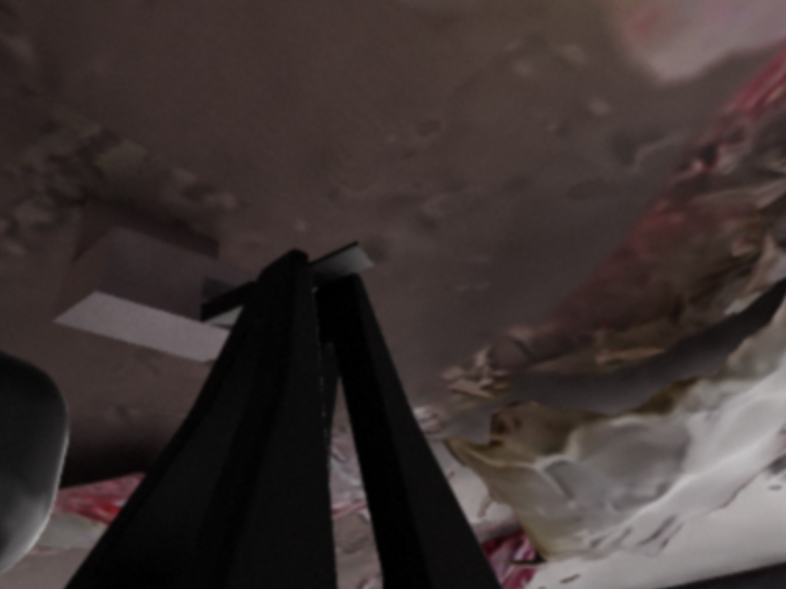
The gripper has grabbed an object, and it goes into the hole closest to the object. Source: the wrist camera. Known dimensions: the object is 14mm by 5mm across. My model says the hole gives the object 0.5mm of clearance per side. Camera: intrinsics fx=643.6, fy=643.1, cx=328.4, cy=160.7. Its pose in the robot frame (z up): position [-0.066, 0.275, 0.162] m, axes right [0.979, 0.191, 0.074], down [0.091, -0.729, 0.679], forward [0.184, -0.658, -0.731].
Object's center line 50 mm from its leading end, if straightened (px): x=327, y=275

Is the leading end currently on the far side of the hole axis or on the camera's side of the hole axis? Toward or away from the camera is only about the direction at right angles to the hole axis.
Camera's side

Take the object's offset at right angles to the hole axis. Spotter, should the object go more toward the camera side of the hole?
No

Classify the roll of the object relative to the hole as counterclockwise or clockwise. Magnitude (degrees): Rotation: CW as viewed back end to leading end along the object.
Counterclockwise, 12.9°

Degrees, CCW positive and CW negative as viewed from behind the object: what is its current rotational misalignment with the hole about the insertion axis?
12.9°
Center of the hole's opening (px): x=227, y=294
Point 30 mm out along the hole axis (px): x=280, y=271

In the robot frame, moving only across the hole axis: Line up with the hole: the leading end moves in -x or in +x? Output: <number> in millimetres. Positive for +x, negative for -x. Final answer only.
+3
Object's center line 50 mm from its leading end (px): x=325, y=273
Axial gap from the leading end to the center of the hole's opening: 6 mm
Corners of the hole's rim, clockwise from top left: x=205, y=276, x=252, y=291, x=248, y=311, x=200, y=296

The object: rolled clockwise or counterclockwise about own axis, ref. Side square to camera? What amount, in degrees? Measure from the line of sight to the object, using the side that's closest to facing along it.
Clockwise, 22.9°
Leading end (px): x=223, y=315

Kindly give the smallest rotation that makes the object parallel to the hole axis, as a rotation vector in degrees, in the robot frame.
[0, 0, -1]

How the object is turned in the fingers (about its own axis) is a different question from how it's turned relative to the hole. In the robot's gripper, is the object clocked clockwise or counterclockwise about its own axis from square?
Counterclockwise

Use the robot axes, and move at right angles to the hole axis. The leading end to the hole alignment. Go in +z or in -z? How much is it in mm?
-z, 7 mm
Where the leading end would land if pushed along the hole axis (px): x=213, y=319
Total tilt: 0.9°
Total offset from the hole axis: 8 mm
